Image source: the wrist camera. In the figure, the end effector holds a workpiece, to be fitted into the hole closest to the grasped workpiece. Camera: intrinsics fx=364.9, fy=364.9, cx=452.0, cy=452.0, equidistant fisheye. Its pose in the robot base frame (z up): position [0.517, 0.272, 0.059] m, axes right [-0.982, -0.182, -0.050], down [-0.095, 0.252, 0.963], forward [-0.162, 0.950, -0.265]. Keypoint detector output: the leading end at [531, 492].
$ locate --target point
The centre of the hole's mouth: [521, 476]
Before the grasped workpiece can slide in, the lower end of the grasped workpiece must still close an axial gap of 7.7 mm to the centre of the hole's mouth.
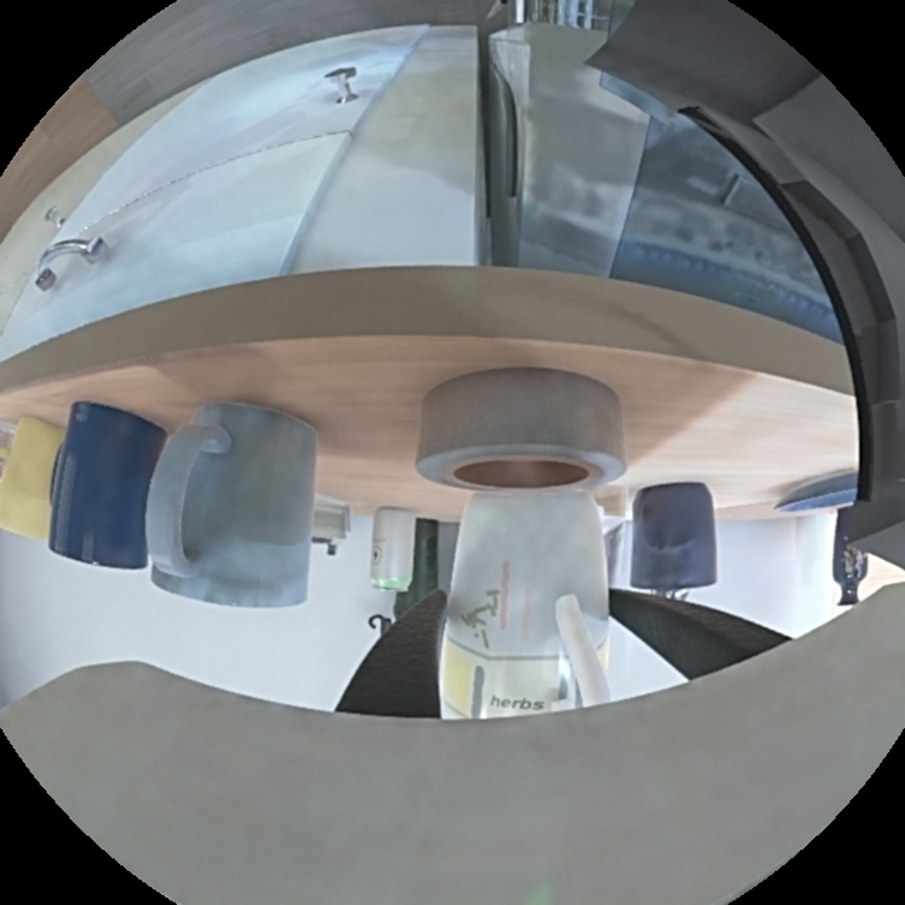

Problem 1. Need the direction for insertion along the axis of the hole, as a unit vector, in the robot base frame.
[0.00, 0.00, -1.00]
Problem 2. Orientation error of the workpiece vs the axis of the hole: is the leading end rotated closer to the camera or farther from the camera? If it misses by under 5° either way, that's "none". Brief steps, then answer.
If it were straight, the workpiece would be seen about 81° from end-on
It's seen about 92° from end-on
Its rear end leans 92 - 81 = 11° farther from the camera, so its leading end points closer to the camera
Answer: closer
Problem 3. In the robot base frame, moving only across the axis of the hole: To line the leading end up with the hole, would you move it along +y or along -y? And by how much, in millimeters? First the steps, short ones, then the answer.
Move right ≈ -4.2 mm, along [-0.93, -0.37, 0.00]
Move farther from the camera ≈ 7.3 mm, along [-0.37, 0.93, 0.00]
y: -4.2 × -0.37 + 7.3 × 0.93 = 8.3 mm
Answer: 8.3 mm +y
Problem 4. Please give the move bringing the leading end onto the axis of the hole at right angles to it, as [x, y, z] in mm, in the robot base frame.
[1.2, 8.4, 0.0]
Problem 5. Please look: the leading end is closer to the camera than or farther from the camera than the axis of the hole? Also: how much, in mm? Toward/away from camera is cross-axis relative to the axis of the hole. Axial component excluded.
Can't tell exactly from this view: somewhere between 17.0 mm closer and 4.0 mm closer. I'd look again from closer, or from another side.
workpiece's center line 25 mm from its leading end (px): [530, 554]
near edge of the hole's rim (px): [520, 459]
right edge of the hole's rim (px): [588, 476]
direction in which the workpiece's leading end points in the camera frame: [0.00, -1.00, 0.07]
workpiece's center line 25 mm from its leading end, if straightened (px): [530, 555]
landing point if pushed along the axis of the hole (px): [531, 472]
